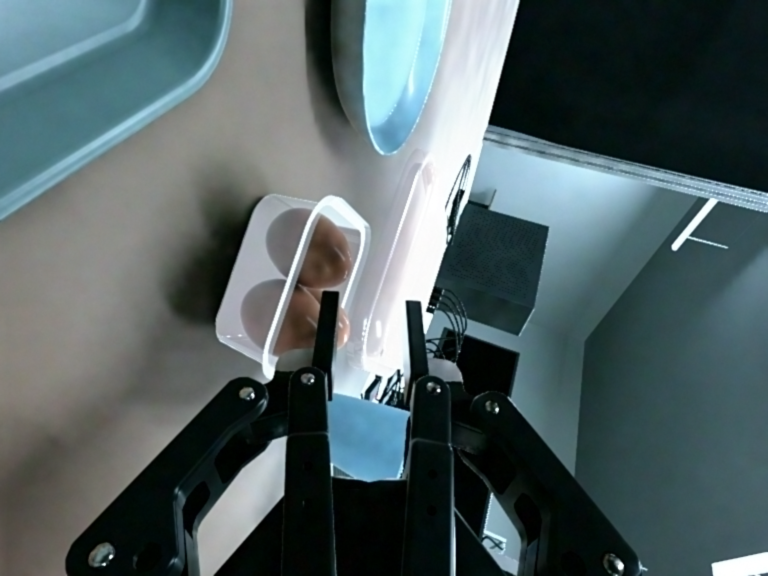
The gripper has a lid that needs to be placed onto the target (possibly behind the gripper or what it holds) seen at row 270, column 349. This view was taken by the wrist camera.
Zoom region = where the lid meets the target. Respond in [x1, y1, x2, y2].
[200, 190, 510, 500]
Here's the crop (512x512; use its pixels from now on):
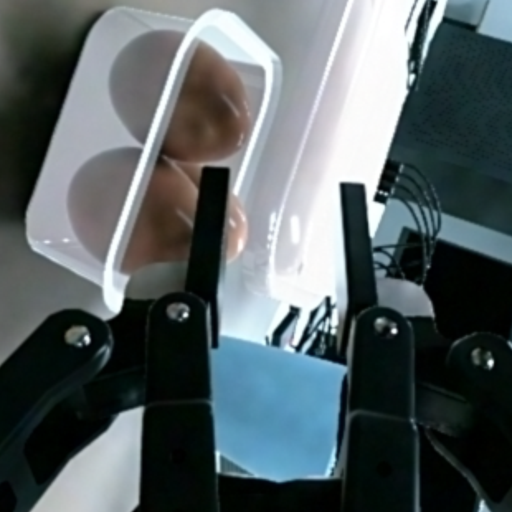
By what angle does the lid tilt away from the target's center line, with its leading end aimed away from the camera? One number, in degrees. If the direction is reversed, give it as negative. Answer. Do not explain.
+3
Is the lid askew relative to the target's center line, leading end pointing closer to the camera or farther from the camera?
farther
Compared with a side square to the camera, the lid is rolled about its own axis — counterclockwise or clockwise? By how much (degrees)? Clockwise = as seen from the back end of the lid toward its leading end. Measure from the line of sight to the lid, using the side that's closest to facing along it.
15 degrees clockwise
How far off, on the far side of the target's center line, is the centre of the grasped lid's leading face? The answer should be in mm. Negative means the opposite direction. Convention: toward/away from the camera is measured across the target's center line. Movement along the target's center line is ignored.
-11.5
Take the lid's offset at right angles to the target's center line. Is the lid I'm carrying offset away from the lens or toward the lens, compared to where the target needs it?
It's offset toward the lens.
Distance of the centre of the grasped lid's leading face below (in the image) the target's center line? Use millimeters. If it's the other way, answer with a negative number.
-5.6
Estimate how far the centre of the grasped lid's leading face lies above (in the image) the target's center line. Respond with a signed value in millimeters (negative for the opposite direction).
+5.6
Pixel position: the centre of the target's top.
[246, 132]
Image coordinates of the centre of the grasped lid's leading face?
[328, 141]
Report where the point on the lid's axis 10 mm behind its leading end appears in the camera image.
[359, 149]
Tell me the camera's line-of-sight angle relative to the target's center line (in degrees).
73
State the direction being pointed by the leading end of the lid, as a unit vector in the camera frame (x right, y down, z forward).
[-0.93, -0.26, 0.25]
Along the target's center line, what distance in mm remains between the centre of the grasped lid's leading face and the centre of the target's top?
29.4 mm
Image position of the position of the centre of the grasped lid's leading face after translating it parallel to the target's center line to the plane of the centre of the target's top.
[241, 112]
